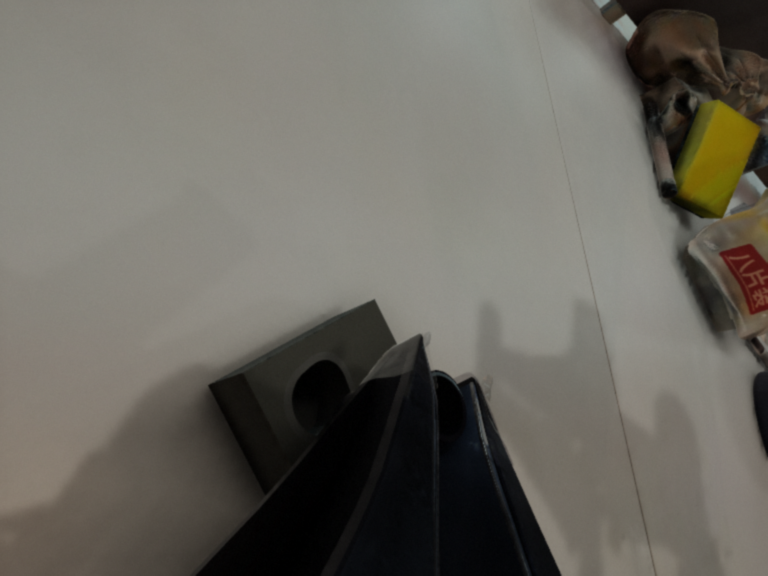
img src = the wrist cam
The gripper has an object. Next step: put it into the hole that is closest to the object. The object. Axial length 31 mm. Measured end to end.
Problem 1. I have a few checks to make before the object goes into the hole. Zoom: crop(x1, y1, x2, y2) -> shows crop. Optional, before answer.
crop(250, 310, 490, 550)
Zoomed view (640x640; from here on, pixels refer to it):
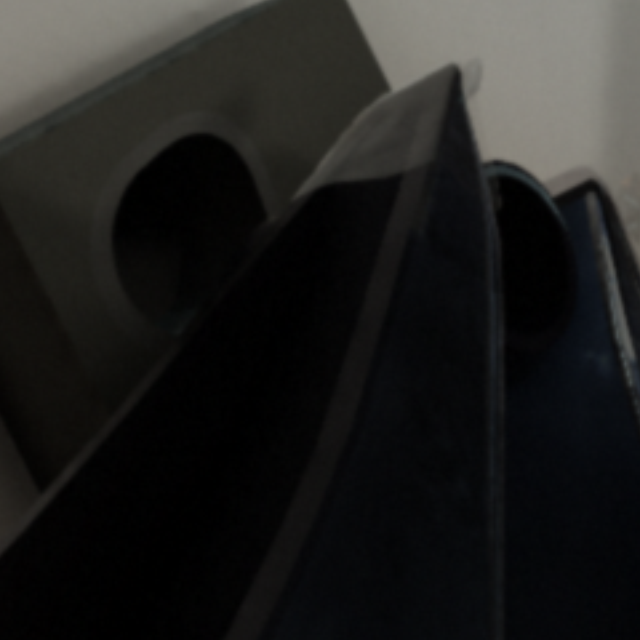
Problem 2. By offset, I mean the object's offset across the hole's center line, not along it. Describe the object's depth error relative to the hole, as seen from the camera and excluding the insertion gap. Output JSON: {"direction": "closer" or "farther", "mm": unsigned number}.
{"direction": "farther", "mm": 4}
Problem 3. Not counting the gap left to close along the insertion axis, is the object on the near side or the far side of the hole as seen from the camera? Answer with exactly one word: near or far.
far
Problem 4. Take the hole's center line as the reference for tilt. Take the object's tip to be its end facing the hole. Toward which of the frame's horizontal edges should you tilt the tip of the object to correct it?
Toward the top edge
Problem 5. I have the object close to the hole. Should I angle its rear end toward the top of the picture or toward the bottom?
Bottom
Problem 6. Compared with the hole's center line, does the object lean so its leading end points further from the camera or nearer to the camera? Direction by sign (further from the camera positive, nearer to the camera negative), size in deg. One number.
-3.9
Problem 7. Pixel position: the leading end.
(278, 306)
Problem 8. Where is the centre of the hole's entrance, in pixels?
(198, 231)
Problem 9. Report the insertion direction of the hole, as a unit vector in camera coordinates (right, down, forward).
[-0.62, 0.28, 0.73]
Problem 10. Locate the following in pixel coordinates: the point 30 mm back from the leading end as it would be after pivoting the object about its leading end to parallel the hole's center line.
(501, 287)
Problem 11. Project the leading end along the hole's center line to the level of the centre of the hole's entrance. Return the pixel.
(238, 309)
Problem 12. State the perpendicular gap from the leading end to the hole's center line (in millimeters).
9 mm
